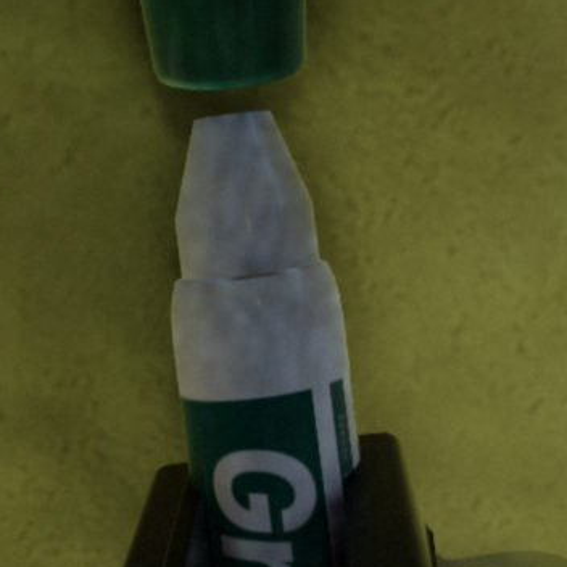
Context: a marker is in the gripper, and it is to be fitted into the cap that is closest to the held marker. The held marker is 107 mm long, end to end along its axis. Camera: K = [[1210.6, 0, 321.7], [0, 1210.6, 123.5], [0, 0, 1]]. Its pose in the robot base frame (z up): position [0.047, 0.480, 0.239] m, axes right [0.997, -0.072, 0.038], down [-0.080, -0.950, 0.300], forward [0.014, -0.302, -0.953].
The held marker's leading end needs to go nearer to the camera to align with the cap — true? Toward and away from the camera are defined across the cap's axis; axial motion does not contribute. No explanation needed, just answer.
no
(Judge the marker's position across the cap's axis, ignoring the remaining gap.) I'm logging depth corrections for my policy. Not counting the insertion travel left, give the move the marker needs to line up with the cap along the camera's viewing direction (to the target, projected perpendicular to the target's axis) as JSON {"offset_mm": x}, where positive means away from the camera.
{"offset_mm": 3.0}
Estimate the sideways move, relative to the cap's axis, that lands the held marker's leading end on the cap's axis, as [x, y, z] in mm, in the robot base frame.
[0.2, 0.0, -3.0]
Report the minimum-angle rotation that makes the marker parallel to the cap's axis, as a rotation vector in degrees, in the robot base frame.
[19, 0, -3]
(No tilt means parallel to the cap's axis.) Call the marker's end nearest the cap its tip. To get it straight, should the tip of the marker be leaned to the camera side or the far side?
Lean it 20° to the camera side.
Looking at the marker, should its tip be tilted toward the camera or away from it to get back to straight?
toward
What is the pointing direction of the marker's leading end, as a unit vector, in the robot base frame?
[-0.04, 0.94, -0.33]
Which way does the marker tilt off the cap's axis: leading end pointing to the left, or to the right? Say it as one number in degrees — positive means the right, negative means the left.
-1
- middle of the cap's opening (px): (230,68)
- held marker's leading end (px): (232,115)
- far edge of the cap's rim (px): (229,51)
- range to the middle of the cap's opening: 12.9 cm
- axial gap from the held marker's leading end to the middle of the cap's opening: 4.2 mm
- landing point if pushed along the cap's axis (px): (228,76)
